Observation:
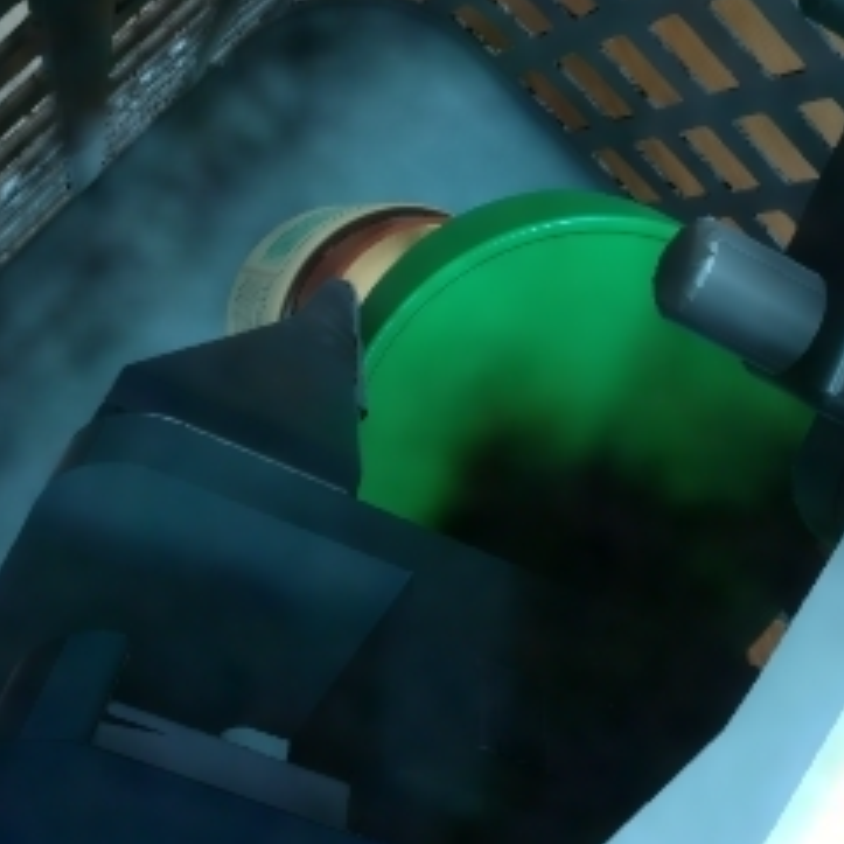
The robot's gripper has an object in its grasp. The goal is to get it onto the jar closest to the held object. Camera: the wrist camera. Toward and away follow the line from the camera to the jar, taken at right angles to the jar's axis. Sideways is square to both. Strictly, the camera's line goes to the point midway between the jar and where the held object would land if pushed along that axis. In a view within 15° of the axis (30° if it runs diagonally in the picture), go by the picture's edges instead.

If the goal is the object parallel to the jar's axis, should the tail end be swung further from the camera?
Yes
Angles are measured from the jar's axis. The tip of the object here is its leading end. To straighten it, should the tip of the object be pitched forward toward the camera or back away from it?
The tip should be pitched forward toward the camera.
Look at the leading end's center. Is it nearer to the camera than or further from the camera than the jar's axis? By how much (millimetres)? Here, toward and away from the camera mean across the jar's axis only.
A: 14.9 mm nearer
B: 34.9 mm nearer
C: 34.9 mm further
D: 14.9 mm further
A
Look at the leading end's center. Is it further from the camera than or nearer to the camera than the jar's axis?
Nearer
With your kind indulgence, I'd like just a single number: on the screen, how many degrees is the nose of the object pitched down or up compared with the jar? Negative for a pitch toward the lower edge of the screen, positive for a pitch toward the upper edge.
+14°
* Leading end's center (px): [557, 417]
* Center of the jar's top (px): [438, 346]
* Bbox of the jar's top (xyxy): [309, 217, 551, 480]
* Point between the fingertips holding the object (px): [522, 398]
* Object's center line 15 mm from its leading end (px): [582, 458]
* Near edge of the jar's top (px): [316, 306]
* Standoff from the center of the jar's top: 86.1 mm
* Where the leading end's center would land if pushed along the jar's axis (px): [371, 349]
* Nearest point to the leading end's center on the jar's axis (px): [649, 409]
